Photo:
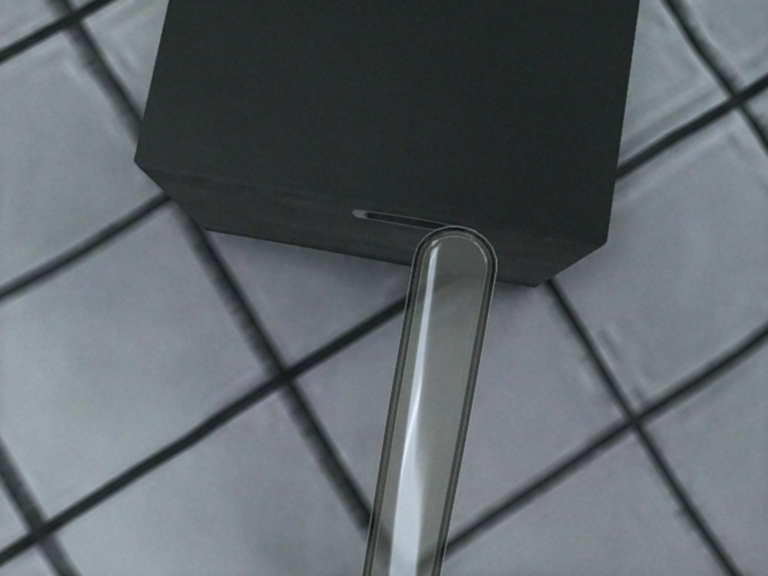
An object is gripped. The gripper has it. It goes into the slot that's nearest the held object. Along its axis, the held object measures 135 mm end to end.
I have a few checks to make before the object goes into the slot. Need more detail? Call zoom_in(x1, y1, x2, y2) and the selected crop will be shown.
zoom_in(220, 150, 560, 490)
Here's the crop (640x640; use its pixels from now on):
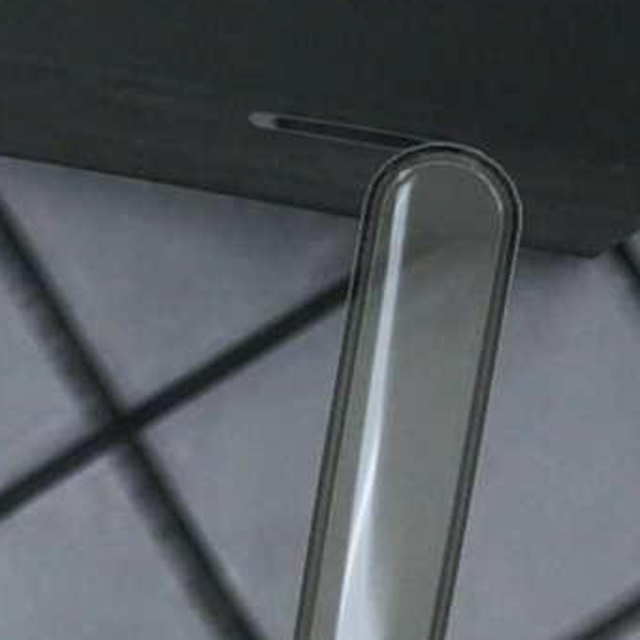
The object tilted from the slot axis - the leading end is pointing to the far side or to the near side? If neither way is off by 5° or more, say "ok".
near side
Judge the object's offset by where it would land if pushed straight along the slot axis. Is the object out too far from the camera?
No
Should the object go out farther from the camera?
Yes
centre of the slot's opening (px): (366, 136)
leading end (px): (454, 144)
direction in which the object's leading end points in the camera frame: [0.16, -0.98, -0.06]
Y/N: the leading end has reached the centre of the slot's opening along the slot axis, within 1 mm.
yes
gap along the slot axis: 0.4 mm
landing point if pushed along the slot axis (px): (455, 138)
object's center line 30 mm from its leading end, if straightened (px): (381, 600)
